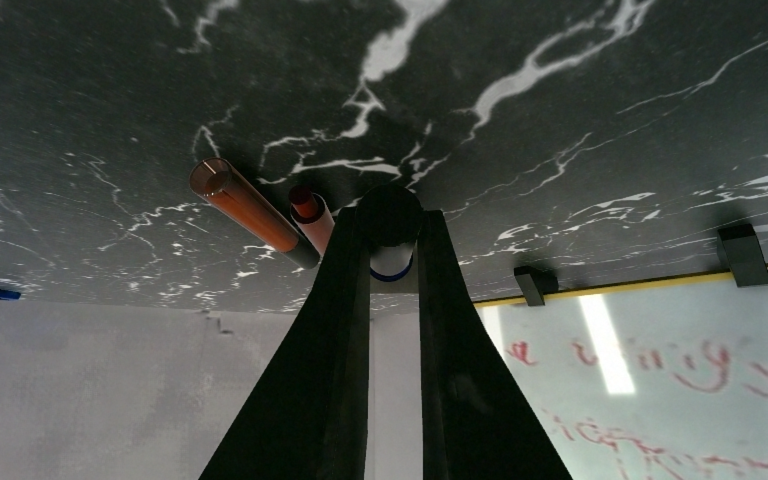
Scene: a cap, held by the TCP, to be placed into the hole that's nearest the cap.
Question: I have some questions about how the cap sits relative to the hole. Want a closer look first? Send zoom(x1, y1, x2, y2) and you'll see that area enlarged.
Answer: zoom(340, 180, 470, 310)
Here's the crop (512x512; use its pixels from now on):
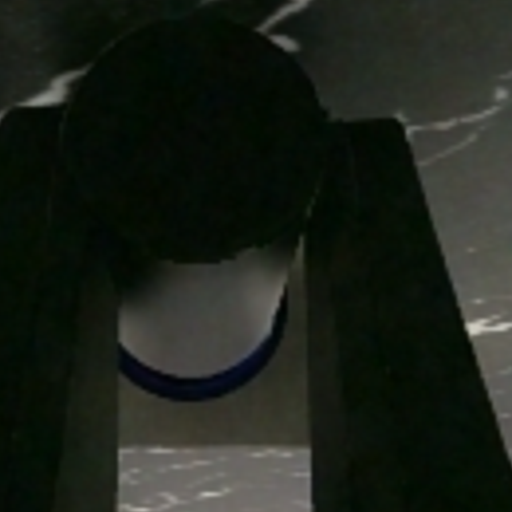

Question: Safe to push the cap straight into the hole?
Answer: No. Tilt the cap's tail end 10° toward the bottom of the picture, pivoting on its leading end. Then slide it straight in.

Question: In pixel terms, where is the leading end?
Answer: [190, 294]

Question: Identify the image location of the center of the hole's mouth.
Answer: [189, 303]

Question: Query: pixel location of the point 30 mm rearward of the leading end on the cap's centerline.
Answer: [194, 185]

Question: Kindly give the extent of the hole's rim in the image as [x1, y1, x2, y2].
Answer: [104, 217, 275, 389]

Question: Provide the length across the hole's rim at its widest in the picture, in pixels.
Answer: 172 px

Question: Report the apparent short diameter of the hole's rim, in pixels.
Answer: 170 px

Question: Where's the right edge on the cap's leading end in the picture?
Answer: [276, 294]

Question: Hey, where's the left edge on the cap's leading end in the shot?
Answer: [105, 294]

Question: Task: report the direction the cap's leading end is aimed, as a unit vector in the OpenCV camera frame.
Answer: [0.01, 0.29, 0.96]

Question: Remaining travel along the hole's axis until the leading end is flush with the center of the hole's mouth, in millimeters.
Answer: Hard to tell from nearly end-on: about 14 to 27 mm. A look from the side would help.

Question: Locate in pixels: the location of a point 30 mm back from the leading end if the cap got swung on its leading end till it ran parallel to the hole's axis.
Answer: [195, 264]

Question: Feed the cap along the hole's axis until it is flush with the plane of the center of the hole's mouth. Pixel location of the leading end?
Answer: [188, 303]
